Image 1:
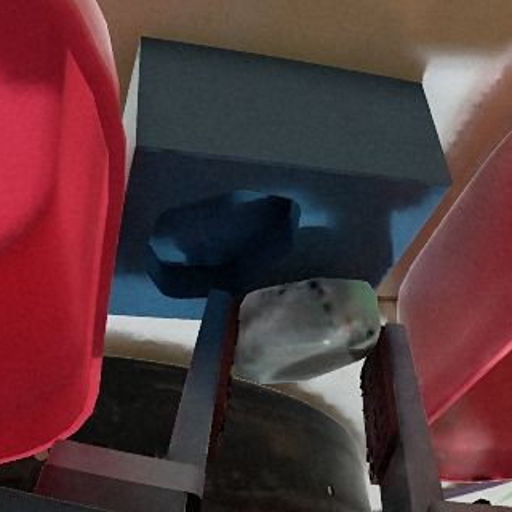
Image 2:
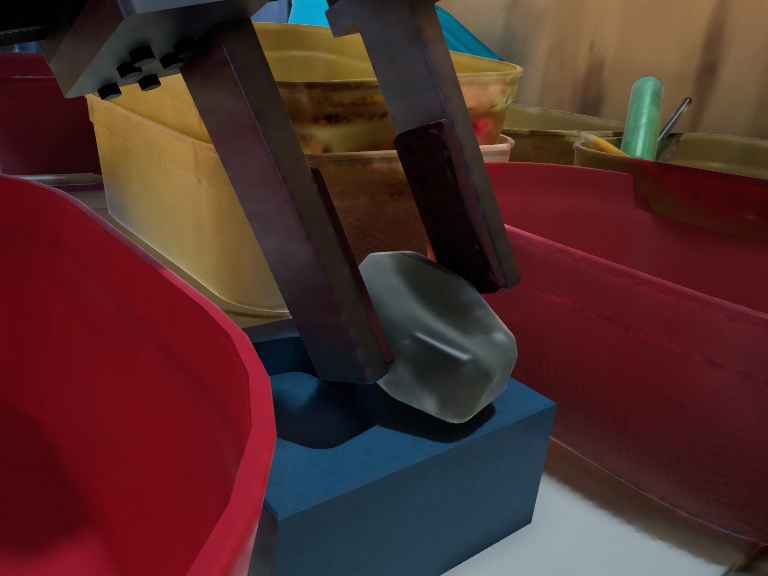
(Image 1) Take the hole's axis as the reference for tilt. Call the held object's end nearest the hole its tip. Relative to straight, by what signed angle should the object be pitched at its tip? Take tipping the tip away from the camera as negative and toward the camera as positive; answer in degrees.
-12°
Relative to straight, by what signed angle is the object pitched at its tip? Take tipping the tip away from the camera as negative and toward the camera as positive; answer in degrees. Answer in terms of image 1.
+12°
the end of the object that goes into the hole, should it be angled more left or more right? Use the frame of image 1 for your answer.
left
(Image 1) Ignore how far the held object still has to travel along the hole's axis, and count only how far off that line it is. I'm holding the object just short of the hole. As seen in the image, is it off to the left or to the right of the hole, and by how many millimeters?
To the right, 17.6 mm
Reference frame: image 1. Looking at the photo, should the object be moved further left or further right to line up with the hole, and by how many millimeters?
Further left, 17.6 mm
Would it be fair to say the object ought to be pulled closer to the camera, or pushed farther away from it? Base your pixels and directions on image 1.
pulled
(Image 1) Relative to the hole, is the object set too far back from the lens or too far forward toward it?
Too far back from the lens, 18.1 mm.
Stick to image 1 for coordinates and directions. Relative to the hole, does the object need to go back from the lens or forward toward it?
Forward toward the lens, 18.1 mm.
